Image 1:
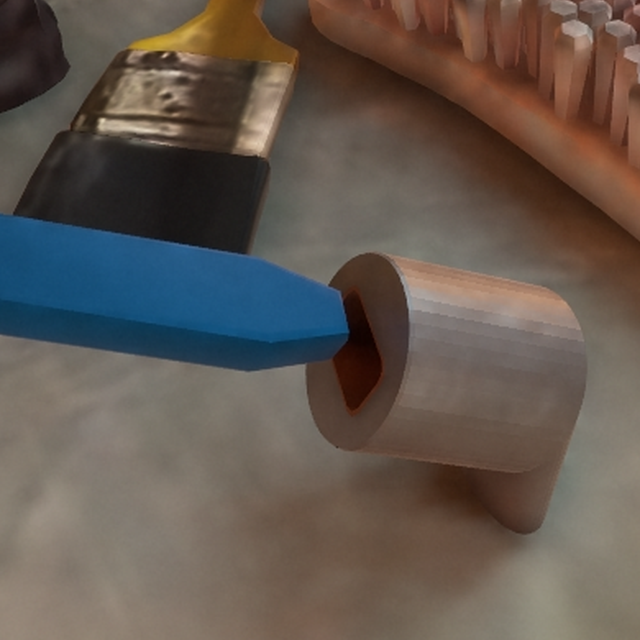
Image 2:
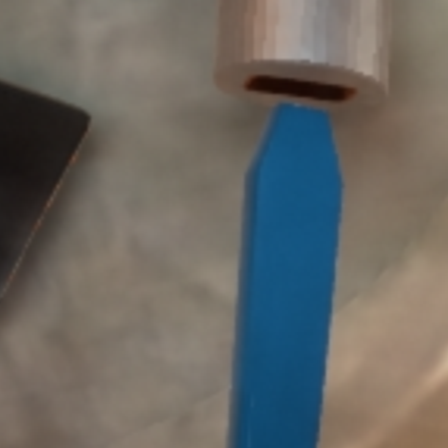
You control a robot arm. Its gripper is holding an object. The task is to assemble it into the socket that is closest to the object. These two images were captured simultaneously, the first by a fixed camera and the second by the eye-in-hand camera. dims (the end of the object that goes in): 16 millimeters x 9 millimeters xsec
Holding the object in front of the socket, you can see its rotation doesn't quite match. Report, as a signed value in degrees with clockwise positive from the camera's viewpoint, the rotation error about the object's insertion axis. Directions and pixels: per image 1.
+8.4 degrees

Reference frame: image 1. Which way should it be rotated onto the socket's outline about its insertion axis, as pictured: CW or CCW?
CCW

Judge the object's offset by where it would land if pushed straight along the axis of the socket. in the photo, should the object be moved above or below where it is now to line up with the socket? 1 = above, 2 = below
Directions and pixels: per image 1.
2

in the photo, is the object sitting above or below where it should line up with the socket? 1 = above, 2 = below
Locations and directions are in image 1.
1

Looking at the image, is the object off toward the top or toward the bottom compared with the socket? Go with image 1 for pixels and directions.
It's off toward the top of the image.

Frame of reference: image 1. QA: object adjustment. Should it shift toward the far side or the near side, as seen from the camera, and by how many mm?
Far side, 1.9 mm

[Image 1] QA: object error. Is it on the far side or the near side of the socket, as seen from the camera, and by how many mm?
Near side, 1.9 mm
